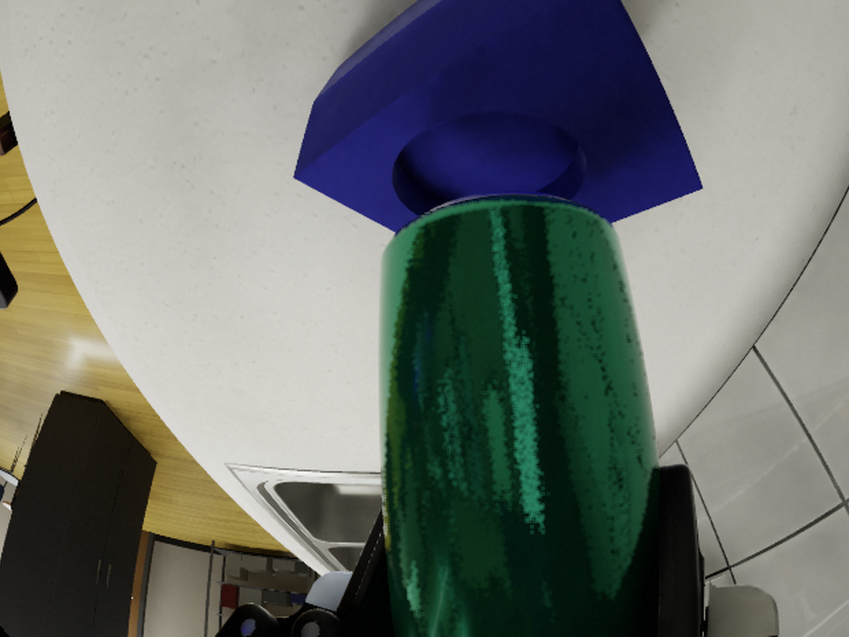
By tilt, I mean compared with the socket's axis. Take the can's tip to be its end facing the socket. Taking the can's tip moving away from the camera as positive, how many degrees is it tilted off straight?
-2°

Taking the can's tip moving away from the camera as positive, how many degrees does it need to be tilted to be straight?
2°

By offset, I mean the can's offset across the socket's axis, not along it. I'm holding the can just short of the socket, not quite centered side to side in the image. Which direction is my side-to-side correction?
Leftward.

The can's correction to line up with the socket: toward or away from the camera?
Away
